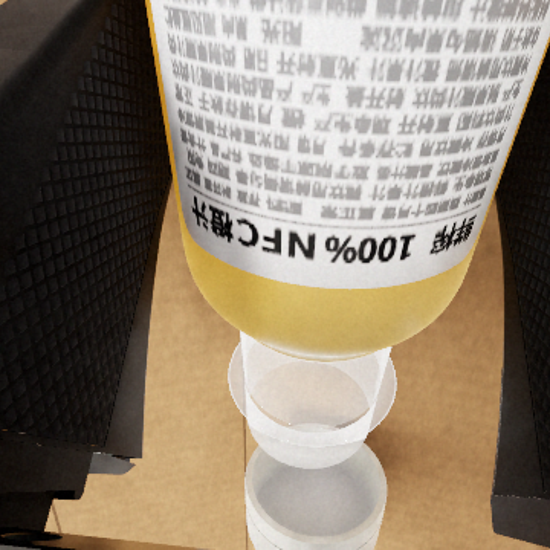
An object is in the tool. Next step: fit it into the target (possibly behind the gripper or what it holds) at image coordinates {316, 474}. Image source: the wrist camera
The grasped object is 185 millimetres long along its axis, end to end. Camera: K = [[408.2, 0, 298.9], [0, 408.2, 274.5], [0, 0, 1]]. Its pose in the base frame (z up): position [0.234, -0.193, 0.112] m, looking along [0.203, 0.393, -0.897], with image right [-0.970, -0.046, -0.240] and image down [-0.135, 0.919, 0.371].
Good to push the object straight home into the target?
No. Swing the object's rear end 14° away from the camera, pivoting on its leading end. Shift the object 3.5 mm right and 5.8 mm towards the camera. Then slide it straight in.
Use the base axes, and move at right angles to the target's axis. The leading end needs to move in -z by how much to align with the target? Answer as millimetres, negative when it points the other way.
-5.3
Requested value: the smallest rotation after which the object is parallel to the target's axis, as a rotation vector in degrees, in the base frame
[14, 0, 3]
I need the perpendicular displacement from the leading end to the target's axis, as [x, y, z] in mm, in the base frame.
[-4.3, 0.0, 5.3]
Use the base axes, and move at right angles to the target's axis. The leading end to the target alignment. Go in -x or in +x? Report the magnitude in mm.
4.3 mm -x
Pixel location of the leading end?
[308, 408]
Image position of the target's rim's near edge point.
[311, 537]
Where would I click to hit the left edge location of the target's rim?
[252, 467]
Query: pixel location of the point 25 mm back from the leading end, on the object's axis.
[314, 346]
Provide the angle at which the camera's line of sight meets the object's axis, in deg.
35
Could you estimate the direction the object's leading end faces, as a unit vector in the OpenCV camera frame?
[-0.04, 0.80, 0.60]
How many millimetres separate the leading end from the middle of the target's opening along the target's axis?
17.9 mm
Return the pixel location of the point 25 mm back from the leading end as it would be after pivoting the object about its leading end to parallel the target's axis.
[314, 330]
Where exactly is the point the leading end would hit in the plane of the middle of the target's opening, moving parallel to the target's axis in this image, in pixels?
[305, 456]
